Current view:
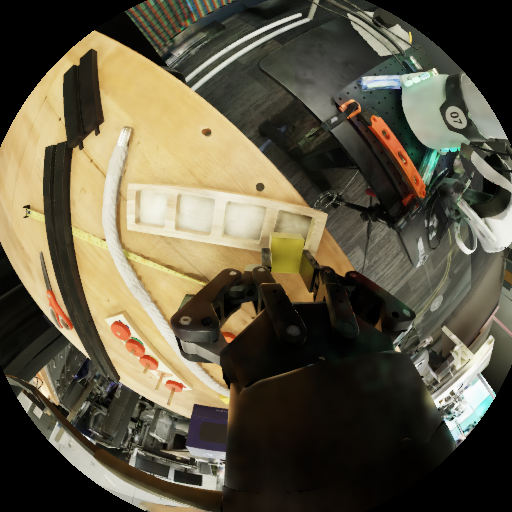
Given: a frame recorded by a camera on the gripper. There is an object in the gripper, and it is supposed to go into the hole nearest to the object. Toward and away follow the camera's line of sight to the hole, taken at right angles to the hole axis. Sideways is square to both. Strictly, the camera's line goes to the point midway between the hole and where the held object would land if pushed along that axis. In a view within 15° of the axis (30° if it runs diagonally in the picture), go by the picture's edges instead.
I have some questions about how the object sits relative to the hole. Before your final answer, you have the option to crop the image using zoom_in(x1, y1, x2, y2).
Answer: zoom_in(210, 180, 320, 290)
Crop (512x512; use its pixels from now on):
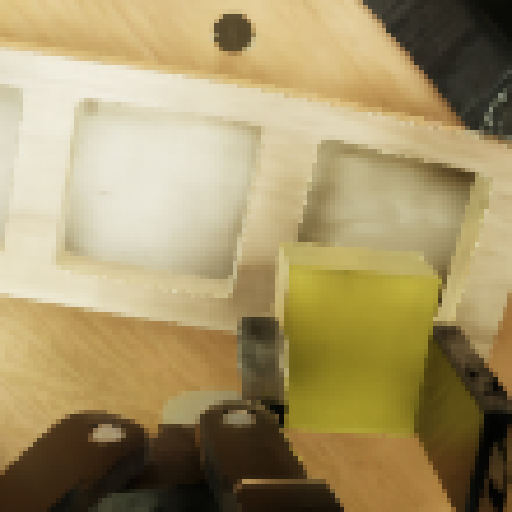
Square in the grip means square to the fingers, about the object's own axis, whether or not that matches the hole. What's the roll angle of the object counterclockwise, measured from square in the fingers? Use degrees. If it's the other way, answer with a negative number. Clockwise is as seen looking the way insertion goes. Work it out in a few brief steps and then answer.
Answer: Across its leading end, its midline runs from [271, 319] to [408, 329]
Square in the fingers, that would run from [271, 322] to [409, 326]
So it's rolled about 2° clockwise
=> -2
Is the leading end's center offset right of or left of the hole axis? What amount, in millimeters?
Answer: left, 17.1 mm
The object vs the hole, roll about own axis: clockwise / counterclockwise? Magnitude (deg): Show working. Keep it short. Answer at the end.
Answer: Across its leading end, its midline runs from [271, 319] to [408, 329]
Matched to the hole, that would run from [273, 312] to [407, 336]
So it's rolled about 7° counterclockwise
=> counterclockwise, 7 deg
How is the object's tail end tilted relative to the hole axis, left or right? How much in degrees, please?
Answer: right, 1 deg
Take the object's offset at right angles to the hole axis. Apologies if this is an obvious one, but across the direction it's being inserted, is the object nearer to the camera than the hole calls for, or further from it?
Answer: further
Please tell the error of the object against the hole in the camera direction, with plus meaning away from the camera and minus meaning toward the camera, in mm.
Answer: +3.7 mm
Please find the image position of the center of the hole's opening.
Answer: [387, 241]
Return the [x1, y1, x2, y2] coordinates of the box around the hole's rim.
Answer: [280, 136, 494, 338]
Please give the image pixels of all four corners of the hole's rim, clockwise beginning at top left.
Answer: [319, 136], [494, 176], [447, 338], [280, 307]
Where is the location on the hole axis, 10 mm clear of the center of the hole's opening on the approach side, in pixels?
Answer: [397, 254]
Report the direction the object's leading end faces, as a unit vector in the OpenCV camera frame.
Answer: [-0.03, -0.37, 0.93]
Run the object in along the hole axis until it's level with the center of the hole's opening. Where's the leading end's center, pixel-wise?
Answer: [328, 294]
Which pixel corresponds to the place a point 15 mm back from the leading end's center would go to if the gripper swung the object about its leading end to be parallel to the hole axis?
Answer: [353, 353]
